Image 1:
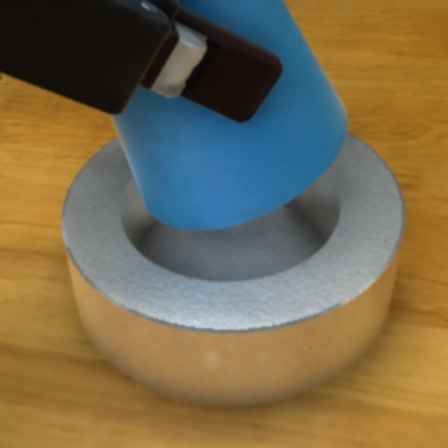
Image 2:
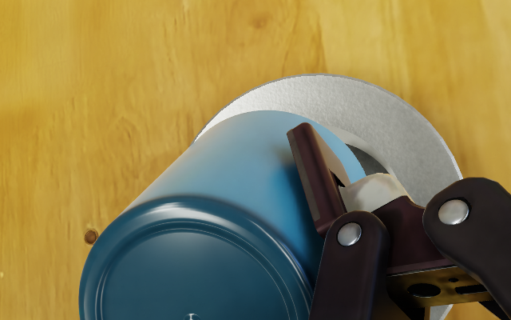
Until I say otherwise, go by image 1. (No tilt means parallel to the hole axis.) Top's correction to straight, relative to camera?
2° toward the camera.
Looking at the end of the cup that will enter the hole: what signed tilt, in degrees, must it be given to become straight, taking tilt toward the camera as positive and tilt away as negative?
-2°
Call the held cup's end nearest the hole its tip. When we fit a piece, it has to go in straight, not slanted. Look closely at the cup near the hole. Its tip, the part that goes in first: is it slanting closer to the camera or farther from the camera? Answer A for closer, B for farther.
A
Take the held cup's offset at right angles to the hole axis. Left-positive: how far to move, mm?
4.6 mm
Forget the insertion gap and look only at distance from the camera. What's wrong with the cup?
Too far from the camera.
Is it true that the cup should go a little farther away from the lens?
No
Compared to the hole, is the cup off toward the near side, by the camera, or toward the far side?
Toward the far side, 9.2 mm.
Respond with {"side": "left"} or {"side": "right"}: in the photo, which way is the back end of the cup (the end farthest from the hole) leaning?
{"side": "left"}
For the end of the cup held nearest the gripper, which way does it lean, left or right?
left
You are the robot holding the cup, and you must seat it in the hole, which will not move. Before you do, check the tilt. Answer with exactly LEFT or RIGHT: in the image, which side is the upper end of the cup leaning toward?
LEFT
